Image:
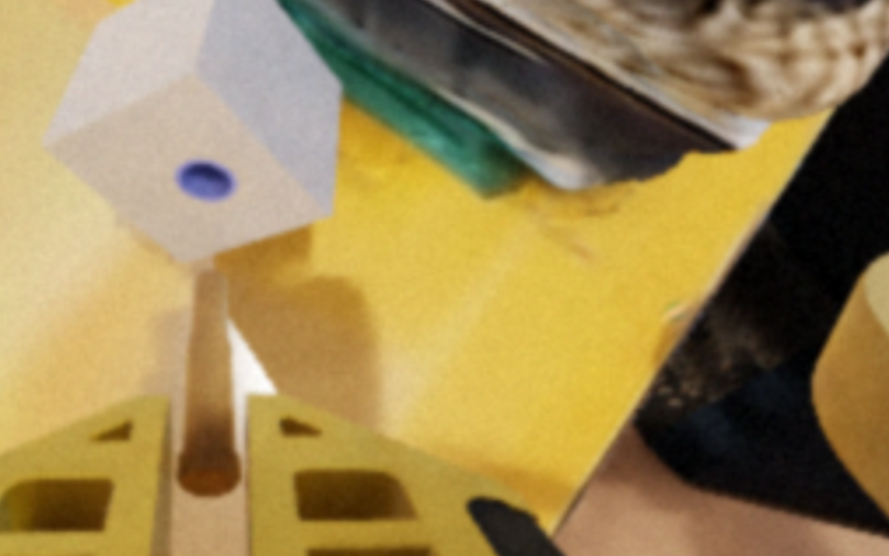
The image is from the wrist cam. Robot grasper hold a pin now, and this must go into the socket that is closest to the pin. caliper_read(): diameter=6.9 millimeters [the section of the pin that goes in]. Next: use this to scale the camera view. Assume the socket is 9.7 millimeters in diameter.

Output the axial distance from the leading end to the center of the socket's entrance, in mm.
20.8 mm

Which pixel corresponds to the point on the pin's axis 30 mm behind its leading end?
(208, 446)

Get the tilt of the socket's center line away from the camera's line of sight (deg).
51 degrees

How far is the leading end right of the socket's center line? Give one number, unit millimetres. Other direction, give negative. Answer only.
4.3

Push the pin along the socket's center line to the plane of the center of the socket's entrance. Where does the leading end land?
(228, 184)

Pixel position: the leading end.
(209, 278)

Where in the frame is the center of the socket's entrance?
(205, 181)

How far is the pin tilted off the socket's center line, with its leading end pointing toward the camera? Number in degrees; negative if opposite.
-12
